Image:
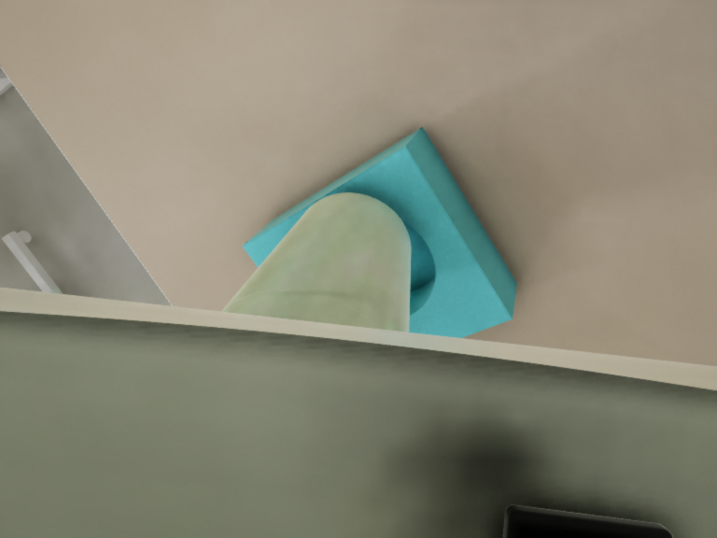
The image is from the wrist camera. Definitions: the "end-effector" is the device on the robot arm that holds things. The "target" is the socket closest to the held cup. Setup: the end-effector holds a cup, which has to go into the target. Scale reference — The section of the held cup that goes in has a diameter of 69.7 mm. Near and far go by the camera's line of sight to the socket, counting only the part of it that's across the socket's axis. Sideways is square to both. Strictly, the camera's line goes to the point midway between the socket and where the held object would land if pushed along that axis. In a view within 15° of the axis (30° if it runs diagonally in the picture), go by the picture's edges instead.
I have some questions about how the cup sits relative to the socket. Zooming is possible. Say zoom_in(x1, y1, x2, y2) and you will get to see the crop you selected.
zoom_in(210, 70, 500, 360)
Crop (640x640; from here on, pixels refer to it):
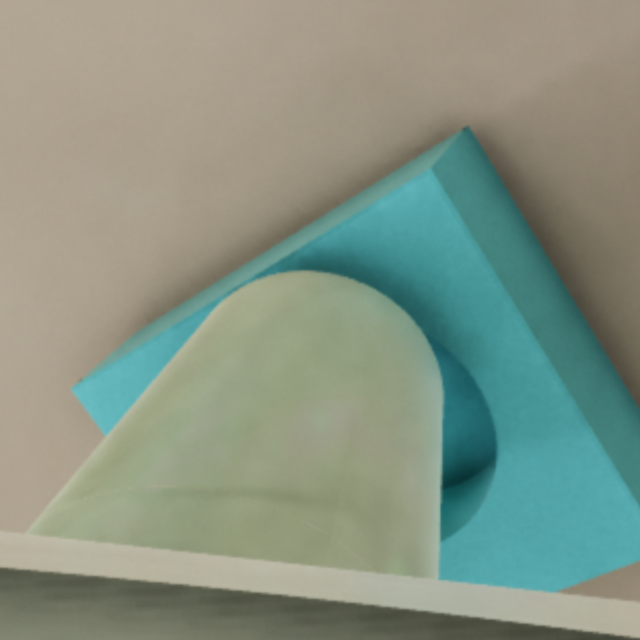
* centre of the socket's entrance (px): [362, 438]
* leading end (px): [315, 388]
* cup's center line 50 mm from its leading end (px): [275, 494]
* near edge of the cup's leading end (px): [379, 289]
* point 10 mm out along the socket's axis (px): [351, 456]
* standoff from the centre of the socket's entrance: 11.6 mm
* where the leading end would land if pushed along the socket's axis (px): [329, 369]
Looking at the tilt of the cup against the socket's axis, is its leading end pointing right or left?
left
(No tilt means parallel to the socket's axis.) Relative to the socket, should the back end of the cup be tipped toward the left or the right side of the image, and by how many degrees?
Toward the left side, 8 degrees
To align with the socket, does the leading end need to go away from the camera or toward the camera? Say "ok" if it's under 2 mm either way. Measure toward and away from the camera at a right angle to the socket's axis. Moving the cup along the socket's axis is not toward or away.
away
